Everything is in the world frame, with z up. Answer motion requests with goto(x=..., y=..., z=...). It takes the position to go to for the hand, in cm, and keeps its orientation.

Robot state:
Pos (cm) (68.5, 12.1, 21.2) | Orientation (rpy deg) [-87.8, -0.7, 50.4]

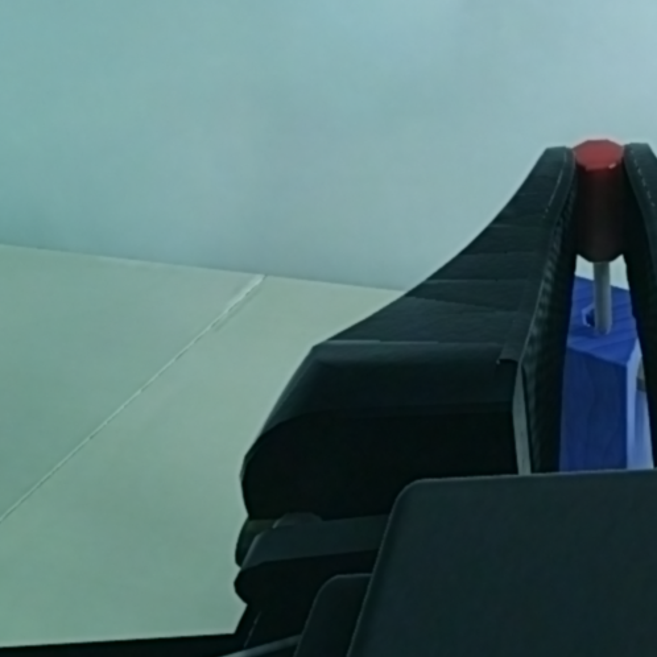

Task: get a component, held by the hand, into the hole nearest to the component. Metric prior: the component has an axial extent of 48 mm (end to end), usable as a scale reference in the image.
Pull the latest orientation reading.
[-87.8, -0.7, 50.4]

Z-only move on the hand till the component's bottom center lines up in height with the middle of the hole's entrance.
goto(x=68.5, y=12.1, z=21.1)

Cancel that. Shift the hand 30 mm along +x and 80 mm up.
goto(x=71.5, y=12.1, z=29.2)
